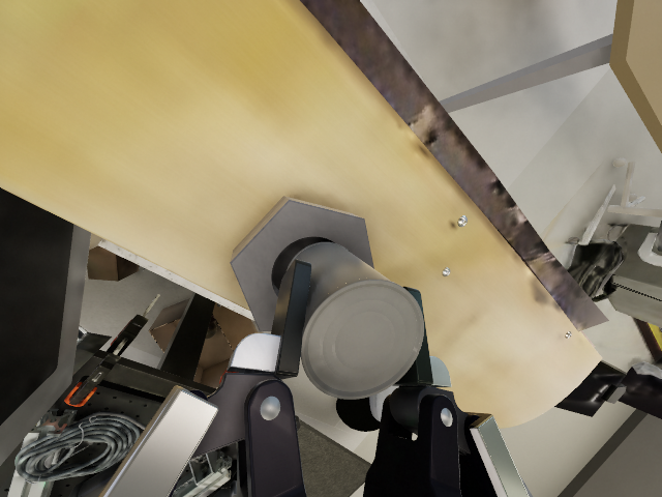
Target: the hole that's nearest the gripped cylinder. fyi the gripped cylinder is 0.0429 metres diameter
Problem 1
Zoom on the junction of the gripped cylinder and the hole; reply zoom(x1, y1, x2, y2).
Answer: zoom(200, 180, 390, 370)
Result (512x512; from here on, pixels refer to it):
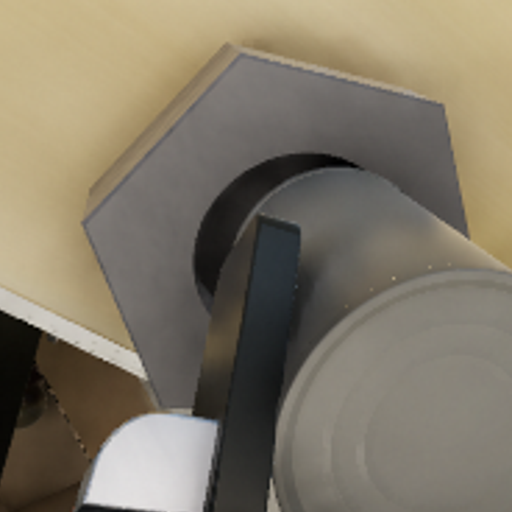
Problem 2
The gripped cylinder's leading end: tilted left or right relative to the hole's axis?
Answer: right
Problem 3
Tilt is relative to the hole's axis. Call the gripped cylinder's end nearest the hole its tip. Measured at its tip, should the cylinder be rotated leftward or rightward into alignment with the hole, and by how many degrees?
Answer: Leftward, 2°
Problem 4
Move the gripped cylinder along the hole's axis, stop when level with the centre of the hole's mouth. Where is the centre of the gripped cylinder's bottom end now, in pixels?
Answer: (328, 261)
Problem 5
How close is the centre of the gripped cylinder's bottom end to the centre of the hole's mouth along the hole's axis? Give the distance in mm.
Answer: 3.6 mm
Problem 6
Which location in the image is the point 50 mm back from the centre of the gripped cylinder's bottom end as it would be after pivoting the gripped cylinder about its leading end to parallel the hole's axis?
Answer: (429, 411)
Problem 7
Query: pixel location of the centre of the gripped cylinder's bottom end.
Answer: (333, 268)
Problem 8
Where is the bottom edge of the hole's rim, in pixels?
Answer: (304, 351)
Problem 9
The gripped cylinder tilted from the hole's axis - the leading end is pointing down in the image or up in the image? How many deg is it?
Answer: down, 4°
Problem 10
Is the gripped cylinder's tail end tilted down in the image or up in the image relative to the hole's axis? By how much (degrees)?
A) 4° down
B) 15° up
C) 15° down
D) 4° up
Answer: D
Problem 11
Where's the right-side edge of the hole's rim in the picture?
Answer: (402, 244)
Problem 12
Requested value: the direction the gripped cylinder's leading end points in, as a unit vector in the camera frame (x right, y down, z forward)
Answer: [-0.25, -0.21, 0.94]
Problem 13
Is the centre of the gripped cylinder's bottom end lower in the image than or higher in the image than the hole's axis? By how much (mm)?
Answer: lower, 1.8 mm
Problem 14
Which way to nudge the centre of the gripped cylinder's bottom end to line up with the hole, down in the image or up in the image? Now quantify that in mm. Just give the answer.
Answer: up, 1.8 mm
